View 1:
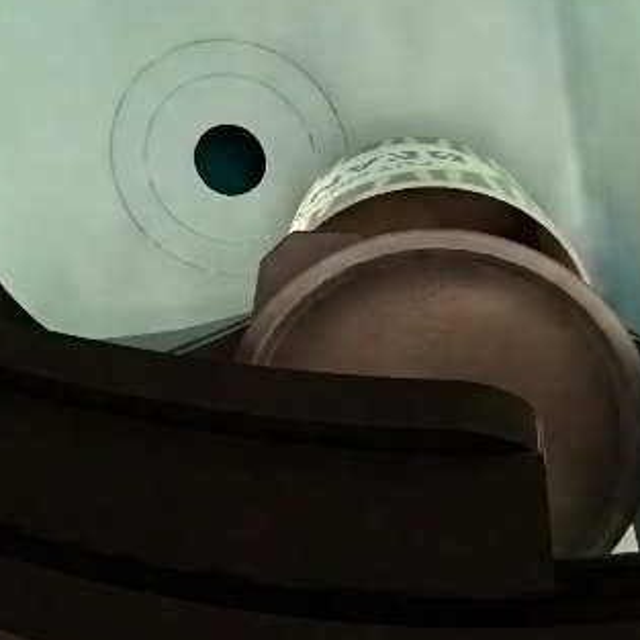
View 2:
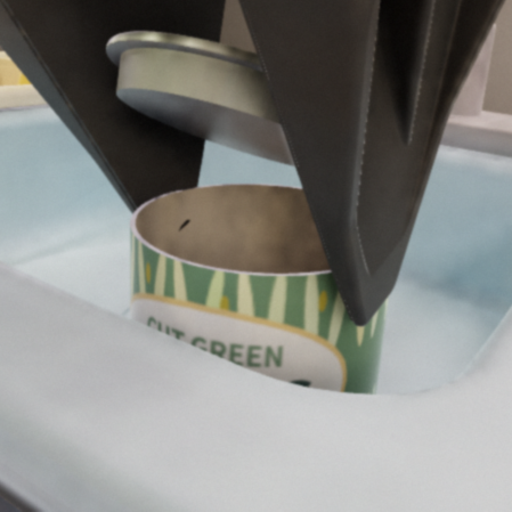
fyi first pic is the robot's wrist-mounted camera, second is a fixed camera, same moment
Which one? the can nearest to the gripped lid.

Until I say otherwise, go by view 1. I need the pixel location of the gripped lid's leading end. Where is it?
(437, 430)
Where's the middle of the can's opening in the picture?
(430, 341)
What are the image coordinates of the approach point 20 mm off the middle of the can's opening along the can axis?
(438, 387)
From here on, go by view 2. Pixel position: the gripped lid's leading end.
(247, 137)
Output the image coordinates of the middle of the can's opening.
(266, 220)
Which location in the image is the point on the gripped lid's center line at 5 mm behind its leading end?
(254, 116)
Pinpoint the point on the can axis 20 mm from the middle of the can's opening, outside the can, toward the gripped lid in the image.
(271, 138)
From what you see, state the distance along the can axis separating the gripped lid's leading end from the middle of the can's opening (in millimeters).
20.9 mm
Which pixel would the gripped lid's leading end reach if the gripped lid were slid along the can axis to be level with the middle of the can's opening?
(242, 227)
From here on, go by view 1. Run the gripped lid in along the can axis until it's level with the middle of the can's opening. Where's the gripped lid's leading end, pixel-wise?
(428, 377)
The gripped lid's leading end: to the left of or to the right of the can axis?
left
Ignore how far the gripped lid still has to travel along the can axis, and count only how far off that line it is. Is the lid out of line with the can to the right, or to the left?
left
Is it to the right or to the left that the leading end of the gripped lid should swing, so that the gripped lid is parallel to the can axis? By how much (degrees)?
left, 1°
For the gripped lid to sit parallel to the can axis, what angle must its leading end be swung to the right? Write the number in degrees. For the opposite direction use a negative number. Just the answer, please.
-1
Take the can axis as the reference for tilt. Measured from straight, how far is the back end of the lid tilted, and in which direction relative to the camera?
25°, toward the camera
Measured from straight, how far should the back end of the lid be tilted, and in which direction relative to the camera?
25°, away from the camera
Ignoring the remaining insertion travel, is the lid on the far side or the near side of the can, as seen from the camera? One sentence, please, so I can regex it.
It is on the far side.
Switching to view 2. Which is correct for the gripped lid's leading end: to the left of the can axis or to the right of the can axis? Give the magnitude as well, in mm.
left, 5.4 mm
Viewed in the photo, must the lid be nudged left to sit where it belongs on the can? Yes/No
No
